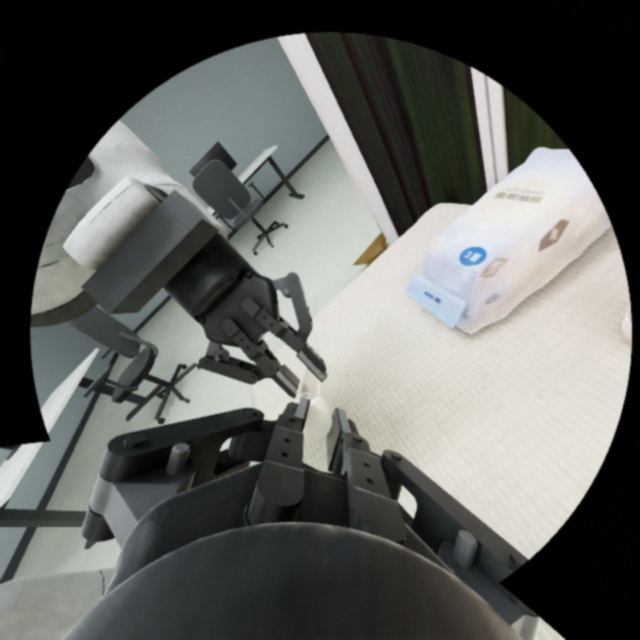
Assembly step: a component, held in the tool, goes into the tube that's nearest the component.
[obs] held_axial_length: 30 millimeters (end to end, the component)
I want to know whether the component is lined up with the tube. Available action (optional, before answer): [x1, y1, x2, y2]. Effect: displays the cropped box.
[270, 370, 370, 470]
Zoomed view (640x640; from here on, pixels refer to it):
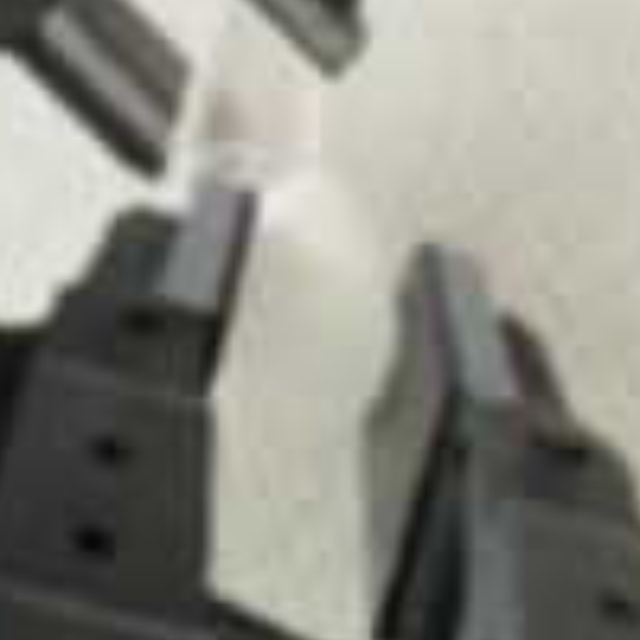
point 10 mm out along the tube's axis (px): (228, 265)
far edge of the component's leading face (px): (302, 309)

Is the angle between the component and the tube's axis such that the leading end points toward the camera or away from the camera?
away

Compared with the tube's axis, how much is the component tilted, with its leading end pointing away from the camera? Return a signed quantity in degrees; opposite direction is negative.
7.3
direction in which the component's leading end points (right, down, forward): [0.01, 0.05, 1.00]
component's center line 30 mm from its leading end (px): (305, 338)

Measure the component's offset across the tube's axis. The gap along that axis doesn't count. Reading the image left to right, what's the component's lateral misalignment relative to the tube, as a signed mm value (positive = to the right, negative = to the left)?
+9 mm
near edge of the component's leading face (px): (316, 172)
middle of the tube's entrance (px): (234, 226)
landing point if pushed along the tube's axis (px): (310, 232)
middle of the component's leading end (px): (309, 240)
